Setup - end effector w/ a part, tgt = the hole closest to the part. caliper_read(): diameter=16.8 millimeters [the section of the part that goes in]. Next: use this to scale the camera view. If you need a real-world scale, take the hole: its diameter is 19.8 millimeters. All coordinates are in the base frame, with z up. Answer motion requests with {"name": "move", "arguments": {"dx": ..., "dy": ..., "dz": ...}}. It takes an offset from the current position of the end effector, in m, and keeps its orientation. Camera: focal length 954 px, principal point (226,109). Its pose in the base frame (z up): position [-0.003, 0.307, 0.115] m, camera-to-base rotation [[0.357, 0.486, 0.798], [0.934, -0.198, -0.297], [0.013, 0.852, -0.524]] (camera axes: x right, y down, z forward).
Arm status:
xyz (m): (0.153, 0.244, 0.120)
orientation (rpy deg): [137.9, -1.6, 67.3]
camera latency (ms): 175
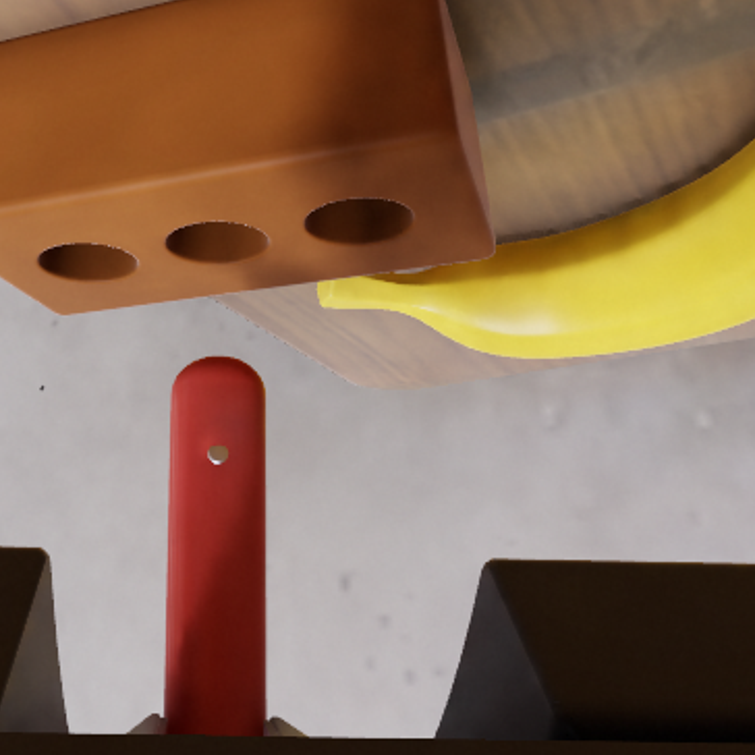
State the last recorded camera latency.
175 ms
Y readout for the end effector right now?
0.244
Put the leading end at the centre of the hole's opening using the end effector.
{"name": "move", "arguments": {"dx": 0.000, "dy": 0.000, "dz": -0.023}}
